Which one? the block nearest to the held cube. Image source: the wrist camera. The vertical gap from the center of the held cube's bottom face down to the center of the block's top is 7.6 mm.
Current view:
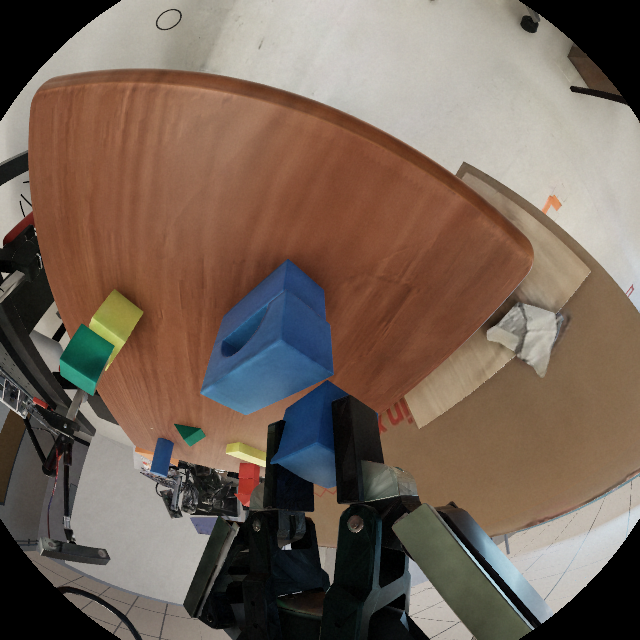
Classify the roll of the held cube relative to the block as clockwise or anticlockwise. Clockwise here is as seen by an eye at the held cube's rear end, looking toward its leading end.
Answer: anticlockwise
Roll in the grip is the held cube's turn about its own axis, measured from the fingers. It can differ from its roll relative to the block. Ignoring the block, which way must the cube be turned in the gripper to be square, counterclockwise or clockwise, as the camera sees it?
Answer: It must be turned clockwise in the gripper.
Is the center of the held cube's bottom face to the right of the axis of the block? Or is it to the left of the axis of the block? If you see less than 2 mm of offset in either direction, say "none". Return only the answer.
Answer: right
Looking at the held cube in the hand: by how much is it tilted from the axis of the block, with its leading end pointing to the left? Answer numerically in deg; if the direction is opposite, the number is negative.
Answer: -10
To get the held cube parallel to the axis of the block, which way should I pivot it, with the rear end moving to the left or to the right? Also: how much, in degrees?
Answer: right, 10°
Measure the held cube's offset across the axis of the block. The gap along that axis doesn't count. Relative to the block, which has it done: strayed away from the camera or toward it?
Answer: away
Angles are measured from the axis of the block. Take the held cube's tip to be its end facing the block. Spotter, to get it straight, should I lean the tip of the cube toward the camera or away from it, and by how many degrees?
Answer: Toward the camera, 11°
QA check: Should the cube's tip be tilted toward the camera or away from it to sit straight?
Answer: The tip should be tilted 11° toward the camera.
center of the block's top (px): (259, 387)
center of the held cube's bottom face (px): (331, 411)
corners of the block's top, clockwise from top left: (198, 394), (281, 339), (335, 375), (246, 416)
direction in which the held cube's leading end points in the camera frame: [0.13, -0.53, 0.84]
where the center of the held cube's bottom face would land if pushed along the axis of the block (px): (330, 396)
